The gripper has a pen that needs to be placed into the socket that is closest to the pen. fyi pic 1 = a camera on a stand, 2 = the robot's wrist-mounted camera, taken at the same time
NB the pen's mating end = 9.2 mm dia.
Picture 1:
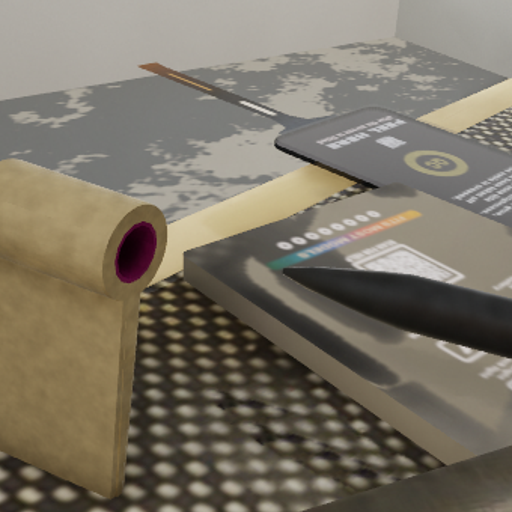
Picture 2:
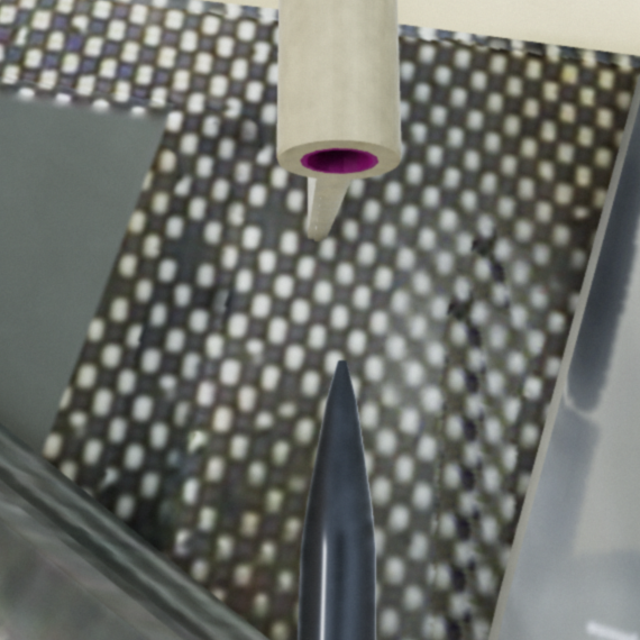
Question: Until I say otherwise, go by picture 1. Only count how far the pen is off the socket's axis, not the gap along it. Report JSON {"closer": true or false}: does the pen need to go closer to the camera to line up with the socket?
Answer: {"closer": false}
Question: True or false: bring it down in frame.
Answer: True
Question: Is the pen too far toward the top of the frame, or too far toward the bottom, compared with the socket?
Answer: Too far toward the top
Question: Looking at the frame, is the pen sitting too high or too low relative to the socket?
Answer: Too high
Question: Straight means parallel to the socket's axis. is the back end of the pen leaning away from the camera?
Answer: no
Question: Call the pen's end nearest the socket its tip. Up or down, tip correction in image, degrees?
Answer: Up 4°
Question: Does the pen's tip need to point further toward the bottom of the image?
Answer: No
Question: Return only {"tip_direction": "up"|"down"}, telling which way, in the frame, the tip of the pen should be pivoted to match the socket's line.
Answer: {"tip_direction": "up"}
